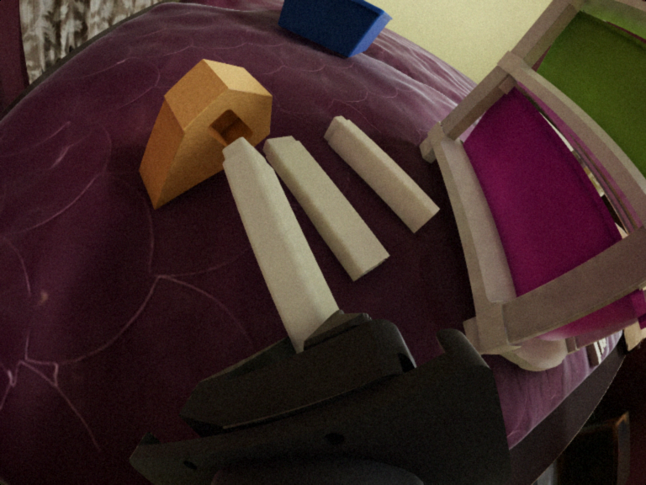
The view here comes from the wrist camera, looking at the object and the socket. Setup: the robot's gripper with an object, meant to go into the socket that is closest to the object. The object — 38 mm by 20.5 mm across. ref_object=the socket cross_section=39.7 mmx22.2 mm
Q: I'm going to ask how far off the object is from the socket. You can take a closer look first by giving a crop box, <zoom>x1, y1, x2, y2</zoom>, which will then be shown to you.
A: <zoom>80, 20, 430, 370</zoom>
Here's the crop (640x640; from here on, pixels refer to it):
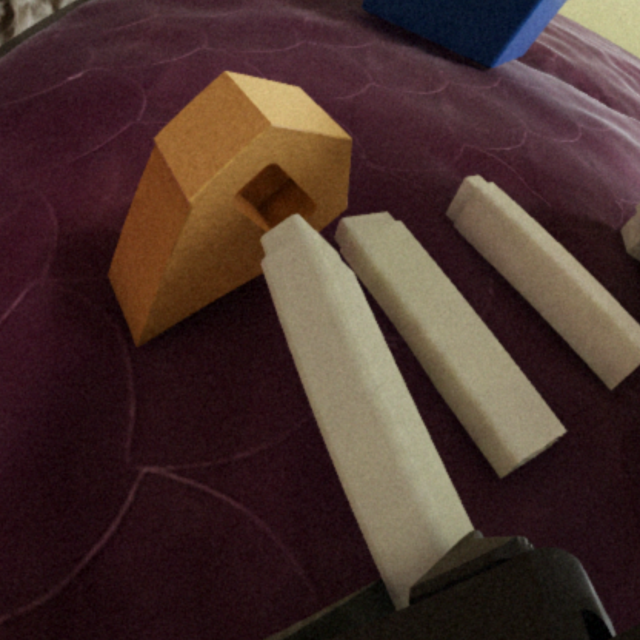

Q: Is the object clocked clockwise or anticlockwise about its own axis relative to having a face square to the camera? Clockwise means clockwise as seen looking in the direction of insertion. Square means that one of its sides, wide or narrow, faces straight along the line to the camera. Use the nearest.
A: Anticlockwise

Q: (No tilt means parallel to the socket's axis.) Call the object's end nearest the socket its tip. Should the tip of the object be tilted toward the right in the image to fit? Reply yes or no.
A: no

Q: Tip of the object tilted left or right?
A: Right

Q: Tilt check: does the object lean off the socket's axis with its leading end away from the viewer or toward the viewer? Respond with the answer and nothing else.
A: Away

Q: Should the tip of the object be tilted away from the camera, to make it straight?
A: No
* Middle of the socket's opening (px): (276, 204)
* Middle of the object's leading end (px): (301, 247)
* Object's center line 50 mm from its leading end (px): (347, 360)
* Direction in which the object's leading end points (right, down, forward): [-0.42, -0.86, 0.29]
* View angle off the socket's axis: 48°
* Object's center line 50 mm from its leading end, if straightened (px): (376, 348)
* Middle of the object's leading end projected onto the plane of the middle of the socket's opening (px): (271, 206)
